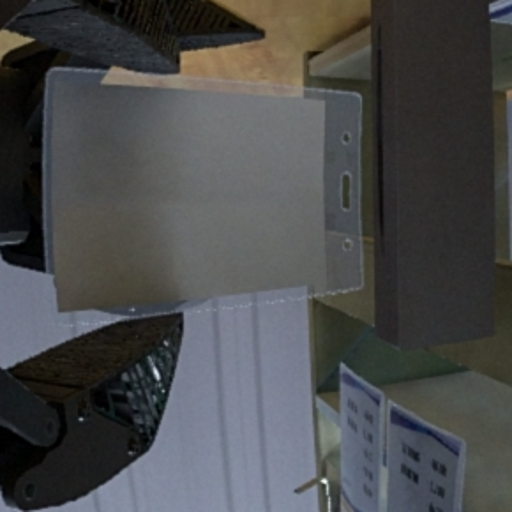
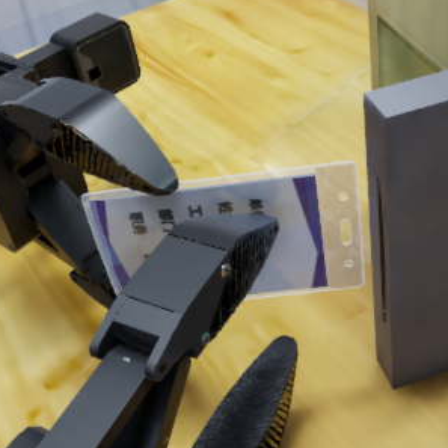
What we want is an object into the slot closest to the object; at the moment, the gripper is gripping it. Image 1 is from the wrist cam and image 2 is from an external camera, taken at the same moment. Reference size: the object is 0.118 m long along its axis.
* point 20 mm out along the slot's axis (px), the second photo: (342, 270)
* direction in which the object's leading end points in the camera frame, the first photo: [0.75, -0.02, 0.66]
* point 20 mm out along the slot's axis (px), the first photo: (331, 139)
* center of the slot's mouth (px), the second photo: (382, 258)
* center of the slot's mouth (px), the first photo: (379, 139)
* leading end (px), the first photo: (361, 191)
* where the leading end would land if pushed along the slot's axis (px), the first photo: (382, 191)
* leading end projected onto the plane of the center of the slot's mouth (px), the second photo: (379, 223)

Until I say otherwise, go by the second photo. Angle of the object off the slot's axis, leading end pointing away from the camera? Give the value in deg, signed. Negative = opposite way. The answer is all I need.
-11

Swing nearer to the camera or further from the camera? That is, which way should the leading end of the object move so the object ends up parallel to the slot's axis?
further
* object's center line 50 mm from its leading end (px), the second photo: (249, 241)
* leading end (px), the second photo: (361, 229)

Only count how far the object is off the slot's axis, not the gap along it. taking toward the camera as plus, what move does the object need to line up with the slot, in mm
-12.7 mm

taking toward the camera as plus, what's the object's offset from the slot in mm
+12.7 mm

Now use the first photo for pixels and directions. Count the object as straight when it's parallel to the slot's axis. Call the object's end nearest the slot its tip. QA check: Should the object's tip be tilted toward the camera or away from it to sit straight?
The tip should be tilted 16° toward the camera.
